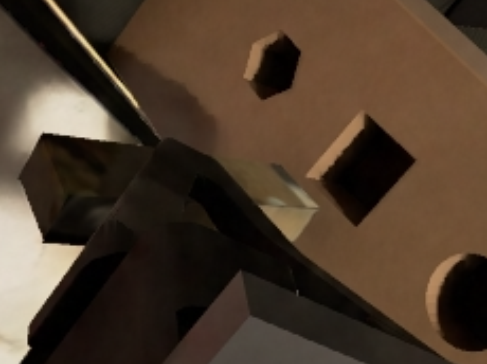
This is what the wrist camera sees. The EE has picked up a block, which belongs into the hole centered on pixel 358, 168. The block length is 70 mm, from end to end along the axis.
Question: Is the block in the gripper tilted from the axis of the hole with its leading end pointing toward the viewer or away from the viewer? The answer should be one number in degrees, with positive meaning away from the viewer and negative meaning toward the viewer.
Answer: -3
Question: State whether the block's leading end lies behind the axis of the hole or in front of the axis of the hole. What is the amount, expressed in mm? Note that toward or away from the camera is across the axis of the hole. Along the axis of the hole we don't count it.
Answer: Behind, 12.1 mm
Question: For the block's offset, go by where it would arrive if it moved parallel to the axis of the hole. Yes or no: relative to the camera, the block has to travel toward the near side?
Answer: Yes
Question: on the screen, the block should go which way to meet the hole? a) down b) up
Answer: b
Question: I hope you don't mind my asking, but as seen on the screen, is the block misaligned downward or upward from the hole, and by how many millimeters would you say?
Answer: Downward, 15.1 mm
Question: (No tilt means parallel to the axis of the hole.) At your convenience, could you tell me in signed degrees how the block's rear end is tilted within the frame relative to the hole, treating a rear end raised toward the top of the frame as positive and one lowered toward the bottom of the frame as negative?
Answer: -3°
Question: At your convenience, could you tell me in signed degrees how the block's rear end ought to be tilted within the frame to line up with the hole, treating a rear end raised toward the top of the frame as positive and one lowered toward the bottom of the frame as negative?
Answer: +3°
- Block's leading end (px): (280, 214)
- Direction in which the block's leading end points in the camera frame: [0.70, 0.18, 0.69]
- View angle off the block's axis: 42°
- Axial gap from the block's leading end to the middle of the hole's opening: 10.9 mm
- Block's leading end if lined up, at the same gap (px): (333, 161)
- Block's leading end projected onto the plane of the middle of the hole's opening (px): (307, 218)
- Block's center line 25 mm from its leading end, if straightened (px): (212, 201)
